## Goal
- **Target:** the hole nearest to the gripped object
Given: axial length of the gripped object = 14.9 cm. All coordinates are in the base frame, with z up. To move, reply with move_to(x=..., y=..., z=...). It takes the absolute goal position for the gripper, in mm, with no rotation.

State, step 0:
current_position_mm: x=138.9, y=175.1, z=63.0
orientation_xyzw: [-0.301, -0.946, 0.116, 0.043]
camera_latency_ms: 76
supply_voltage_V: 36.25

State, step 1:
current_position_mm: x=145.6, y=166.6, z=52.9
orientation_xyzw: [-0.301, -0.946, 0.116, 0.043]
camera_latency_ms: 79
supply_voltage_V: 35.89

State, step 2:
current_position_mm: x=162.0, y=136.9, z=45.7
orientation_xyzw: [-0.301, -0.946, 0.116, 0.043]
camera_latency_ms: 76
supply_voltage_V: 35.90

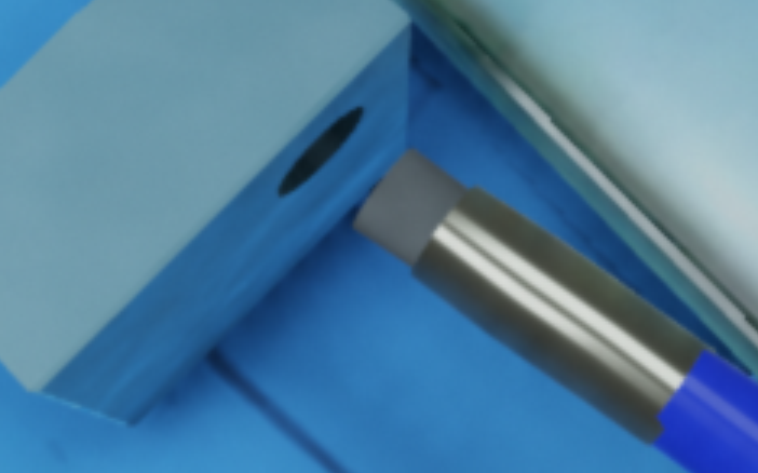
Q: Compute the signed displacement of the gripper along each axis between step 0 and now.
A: x=23.1, y=-38.2, z=-17.3
